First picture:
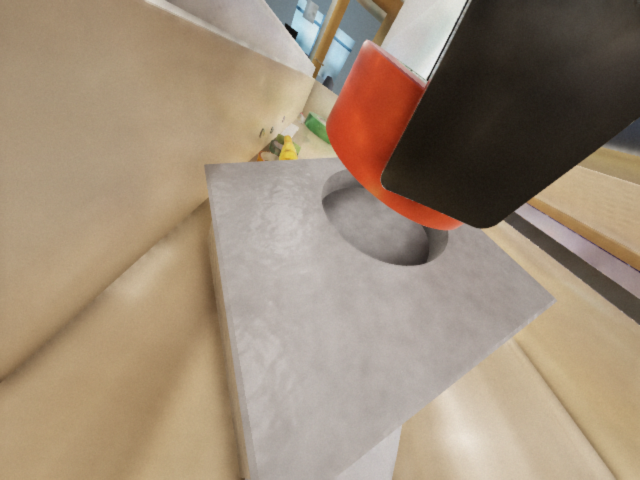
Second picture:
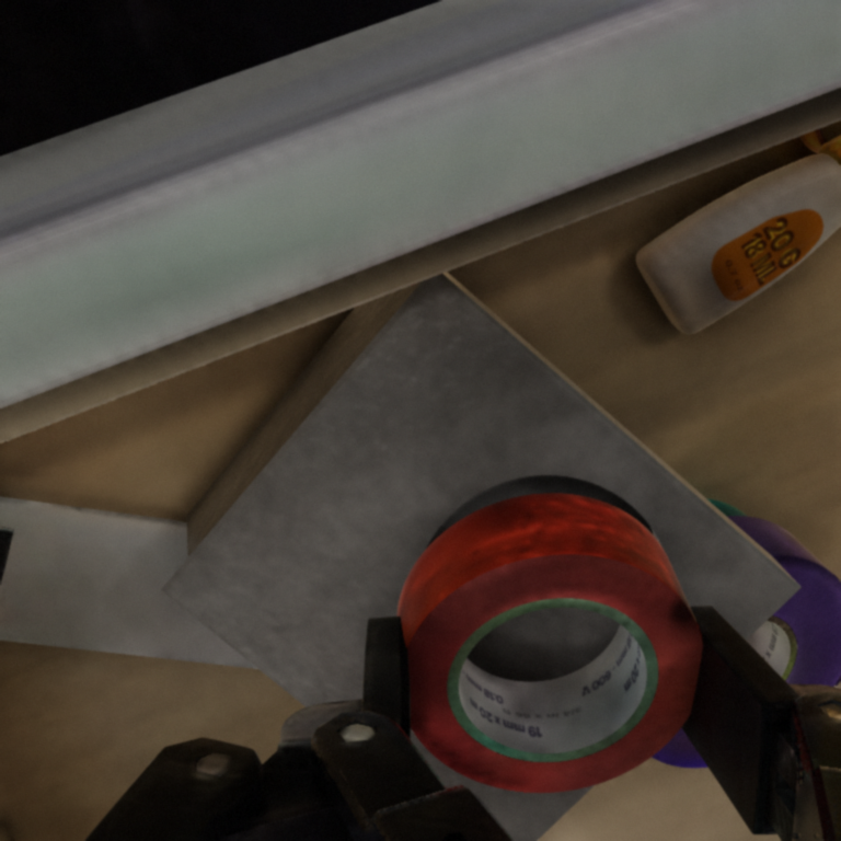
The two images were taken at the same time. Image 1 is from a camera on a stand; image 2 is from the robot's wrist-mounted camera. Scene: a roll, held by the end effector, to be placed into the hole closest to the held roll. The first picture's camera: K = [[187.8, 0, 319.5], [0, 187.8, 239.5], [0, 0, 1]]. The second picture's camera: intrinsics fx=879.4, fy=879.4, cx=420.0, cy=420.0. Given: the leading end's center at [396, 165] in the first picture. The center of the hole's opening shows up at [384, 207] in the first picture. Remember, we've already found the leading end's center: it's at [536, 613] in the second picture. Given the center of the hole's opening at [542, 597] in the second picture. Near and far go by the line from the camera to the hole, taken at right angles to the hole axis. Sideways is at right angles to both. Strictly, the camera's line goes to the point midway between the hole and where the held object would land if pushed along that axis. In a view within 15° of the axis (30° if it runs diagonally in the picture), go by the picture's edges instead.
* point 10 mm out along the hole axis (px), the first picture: [397, 187]
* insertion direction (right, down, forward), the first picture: [-0.19, 0.59, 0.78]
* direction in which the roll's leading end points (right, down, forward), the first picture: [-0.42, 0.55, 0.73]
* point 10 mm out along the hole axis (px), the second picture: [546, 617]
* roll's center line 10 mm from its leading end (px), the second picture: [545, 647]
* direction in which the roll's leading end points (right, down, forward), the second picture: [-0.04, -0.40, 0.91]
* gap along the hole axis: 18.0 mm
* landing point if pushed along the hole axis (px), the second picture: [530, 577]
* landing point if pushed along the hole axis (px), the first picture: [373, 206]
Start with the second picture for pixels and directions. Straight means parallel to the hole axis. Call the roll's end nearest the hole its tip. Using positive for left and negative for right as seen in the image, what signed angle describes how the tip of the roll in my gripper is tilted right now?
4°
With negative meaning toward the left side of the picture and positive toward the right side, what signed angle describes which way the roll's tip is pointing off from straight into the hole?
-4°
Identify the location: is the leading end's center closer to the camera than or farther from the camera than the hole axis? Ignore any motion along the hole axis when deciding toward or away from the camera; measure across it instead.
closer
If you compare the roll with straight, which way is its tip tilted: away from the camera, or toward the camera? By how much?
Toward the camera, 13 degrees
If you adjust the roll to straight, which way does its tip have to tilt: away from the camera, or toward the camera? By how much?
Away from the camera, 13 degrees
